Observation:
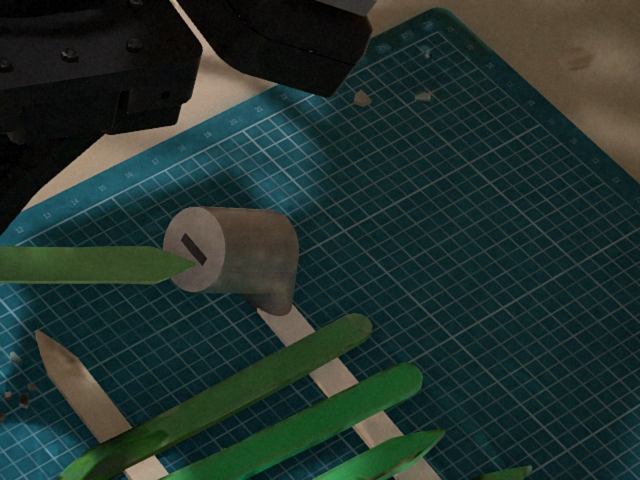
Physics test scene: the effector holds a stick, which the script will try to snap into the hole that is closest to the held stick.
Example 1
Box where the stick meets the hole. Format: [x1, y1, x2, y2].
[80, 190, 240, 350]
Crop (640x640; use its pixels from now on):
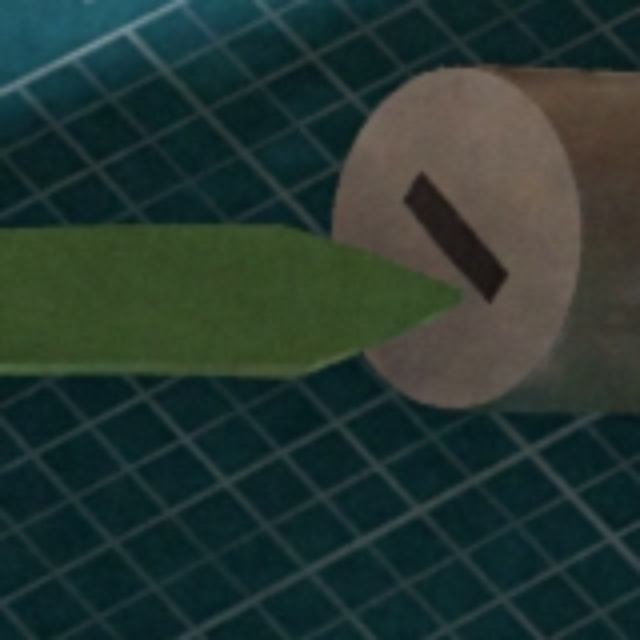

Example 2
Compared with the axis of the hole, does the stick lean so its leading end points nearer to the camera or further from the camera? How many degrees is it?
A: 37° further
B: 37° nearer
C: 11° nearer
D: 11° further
C

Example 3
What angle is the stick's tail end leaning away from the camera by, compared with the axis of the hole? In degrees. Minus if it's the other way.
11

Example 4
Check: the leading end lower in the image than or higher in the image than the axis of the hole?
Lower

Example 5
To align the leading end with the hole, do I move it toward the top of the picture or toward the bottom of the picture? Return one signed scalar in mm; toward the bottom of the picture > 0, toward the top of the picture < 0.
-4

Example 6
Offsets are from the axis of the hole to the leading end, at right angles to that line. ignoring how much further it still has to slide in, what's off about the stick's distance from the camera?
it's too close

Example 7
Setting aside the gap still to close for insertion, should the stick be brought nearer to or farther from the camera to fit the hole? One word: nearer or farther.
farther

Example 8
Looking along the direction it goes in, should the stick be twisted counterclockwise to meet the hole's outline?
Yes.

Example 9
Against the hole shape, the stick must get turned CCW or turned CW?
CCW

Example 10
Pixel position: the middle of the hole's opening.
(455, 237)

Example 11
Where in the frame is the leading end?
(455, 301)

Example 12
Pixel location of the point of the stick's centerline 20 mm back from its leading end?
(218, 298)

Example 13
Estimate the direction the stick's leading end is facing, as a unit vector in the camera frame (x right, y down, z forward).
[0.77, 0.01, 0.63]

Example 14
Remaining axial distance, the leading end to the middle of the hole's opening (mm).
2 mm

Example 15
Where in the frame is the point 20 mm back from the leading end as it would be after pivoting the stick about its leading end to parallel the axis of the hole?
(254, 296)

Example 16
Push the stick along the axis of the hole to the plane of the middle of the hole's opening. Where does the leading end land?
(473, 301)
